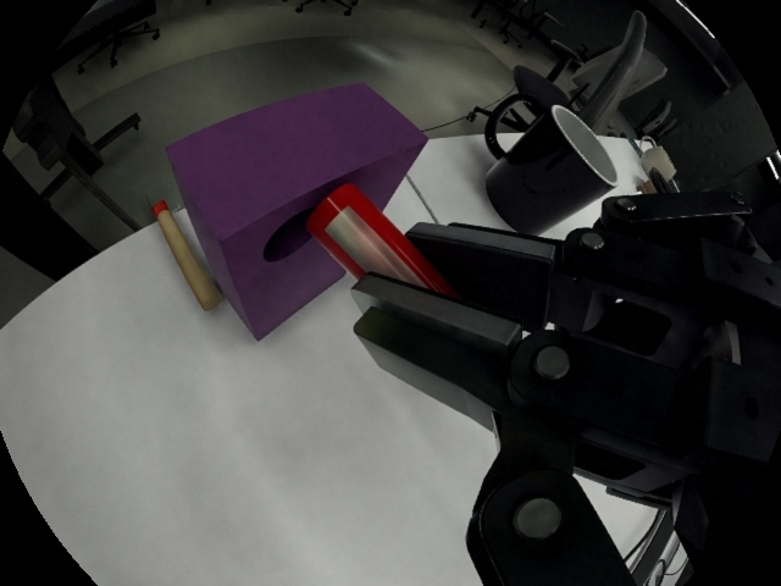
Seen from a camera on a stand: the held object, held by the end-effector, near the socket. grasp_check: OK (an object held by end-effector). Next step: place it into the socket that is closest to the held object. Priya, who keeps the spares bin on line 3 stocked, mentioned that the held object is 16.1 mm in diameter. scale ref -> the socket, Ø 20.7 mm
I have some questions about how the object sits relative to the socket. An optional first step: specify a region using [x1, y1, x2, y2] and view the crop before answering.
[220, 100, 430, 310]
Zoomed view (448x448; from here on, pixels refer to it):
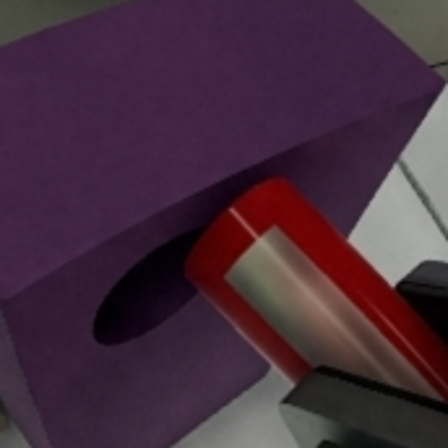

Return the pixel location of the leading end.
(234, 226)

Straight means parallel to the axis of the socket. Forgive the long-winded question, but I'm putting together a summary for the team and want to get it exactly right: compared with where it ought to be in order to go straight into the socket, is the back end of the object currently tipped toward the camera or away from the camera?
Away

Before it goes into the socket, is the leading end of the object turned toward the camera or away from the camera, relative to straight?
toward

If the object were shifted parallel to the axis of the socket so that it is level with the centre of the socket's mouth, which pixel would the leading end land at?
(227, 219)

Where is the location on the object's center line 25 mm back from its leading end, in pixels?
(384, 379)

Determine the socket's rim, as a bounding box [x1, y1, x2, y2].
[92, 226, 228, 345]

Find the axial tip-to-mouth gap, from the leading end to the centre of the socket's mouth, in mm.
1.3 mm

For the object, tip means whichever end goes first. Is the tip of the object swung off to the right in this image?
No.

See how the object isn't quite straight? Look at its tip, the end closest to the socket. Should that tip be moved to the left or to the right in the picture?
Right

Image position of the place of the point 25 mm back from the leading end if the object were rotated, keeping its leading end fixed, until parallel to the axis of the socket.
(375, 388)

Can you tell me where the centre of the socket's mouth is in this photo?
(162, 288)

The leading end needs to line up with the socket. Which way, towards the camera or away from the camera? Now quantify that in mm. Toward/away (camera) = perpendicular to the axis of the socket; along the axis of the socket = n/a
Away, 3.2 mm

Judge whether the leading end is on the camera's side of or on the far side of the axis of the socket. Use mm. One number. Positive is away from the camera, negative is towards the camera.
-3.2

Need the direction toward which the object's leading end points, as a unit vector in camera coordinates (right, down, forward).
[-0.70, -0.71, -0.09]

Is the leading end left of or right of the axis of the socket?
Right
